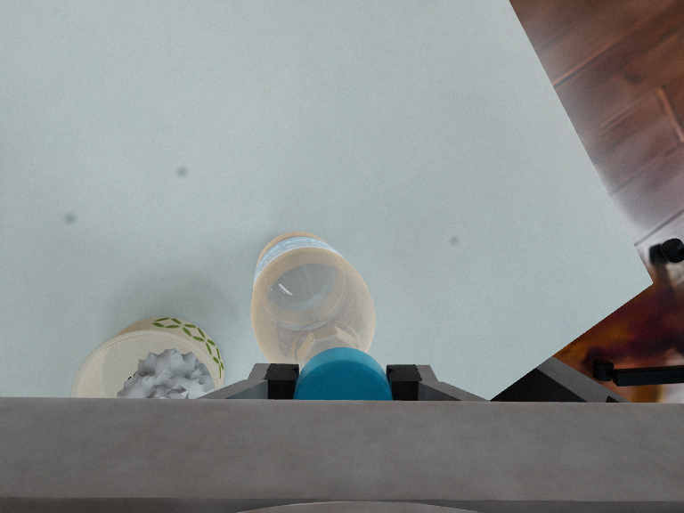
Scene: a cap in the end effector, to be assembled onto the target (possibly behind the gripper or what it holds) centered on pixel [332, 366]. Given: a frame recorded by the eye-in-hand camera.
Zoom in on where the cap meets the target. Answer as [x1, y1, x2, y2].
[260, 310, 410, 460]
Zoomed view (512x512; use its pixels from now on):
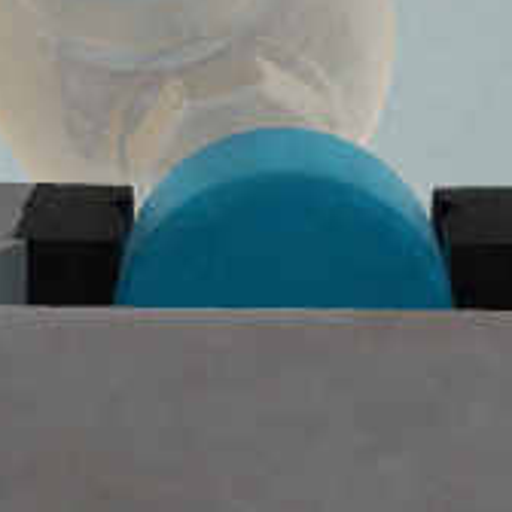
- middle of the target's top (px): (246, 193)
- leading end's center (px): (281, 276)
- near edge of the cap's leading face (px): (229, 130)
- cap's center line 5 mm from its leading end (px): (282, 298)
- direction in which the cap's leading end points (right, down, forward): [-0.01, -0.12, 0.99]
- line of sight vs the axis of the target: 22.5°
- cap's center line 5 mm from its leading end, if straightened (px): (289, 298)
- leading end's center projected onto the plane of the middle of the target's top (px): (250, 192)

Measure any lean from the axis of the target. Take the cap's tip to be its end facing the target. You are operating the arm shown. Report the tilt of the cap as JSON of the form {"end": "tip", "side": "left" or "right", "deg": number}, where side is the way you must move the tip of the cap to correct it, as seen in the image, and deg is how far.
{"end": "tip", "side": "left", "deg": 7.4}

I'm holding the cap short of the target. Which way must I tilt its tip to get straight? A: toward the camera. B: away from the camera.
A

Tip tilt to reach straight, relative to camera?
3.9° toward the camera.
